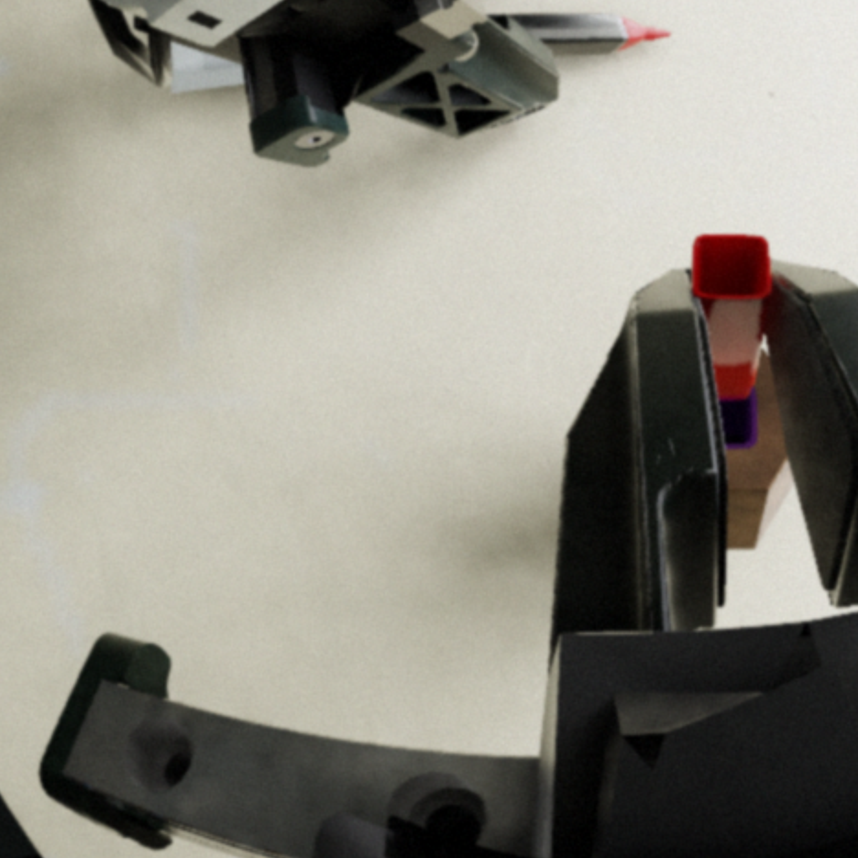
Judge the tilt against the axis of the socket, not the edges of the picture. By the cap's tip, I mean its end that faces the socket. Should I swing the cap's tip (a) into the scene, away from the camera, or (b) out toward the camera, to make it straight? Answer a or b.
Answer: b
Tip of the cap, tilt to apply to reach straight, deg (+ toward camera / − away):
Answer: 5.7°
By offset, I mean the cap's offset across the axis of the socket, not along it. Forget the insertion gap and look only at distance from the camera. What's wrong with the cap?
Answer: Too far from the camera.
